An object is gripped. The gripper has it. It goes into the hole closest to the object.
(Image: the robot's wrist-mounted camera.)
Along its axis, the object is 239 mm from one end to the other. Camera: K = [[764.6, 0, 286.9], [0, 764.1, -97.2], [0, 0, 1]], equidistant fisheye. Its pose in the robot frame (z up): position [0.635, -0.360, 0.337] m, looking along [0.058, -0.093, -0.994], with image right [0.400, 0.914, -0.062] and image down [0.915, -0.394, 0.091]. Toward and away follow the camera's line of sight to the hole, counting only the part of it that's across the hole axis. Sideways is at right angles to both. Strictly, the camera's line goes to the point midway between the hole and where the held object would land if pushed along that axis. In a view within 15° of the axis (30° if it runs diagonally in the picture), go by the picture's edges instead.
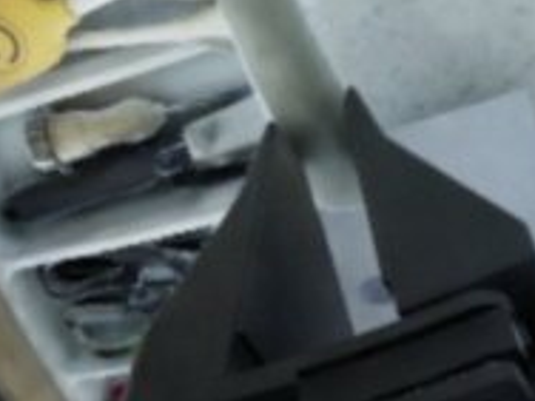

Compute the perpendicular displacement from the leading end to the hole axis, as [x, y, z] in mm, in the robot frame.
[2.2, -1.7, 5.2]

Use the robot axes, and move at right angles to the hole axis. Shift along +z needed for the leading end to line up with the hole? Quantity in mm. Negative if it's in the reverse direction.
5.2

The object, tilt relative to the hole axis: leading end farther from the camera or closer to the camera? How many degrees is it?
closer, 6°

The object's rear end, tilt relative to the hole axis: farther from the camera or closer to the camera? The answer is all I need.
farther

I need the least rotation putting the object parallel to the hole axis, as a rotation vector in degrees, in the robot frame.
[0, 7, 1]

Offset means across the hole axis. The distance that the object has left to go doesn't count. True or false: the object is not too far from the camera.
False

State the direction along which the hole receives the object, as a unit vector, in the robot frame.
[0.92, 0.00, -0.40]

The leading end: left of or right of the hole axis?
right

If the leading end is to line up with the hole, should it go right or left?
left
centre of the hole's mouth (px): [396, 286]
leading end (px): [358, 201]
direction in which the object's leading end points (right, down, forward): [0.38, 0.86, 0.34]
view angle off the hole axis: 34°
